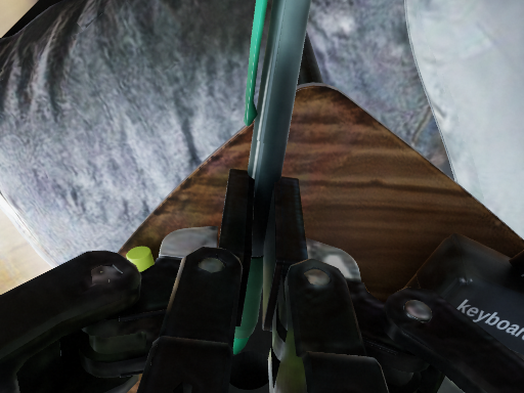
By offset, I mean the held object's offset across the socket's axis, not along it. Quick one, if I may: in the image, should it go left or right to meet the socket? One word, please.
right

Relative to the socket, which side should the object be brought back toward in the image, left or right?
Right

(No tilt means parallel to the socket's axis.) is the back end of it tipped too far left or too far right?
right

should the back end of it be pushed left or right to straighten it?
left

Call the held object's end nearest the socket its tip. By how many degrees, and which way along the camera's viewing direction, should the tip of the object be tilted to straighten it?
5° toward the camera

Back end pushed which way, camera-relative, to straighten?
Away from the camera.

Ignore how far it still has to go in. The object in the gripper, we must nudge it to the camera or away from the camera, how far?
To the camera, 5.8 mm.

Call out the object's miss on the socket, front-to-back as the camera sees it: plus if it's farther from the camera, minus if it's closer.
+5.8 mm
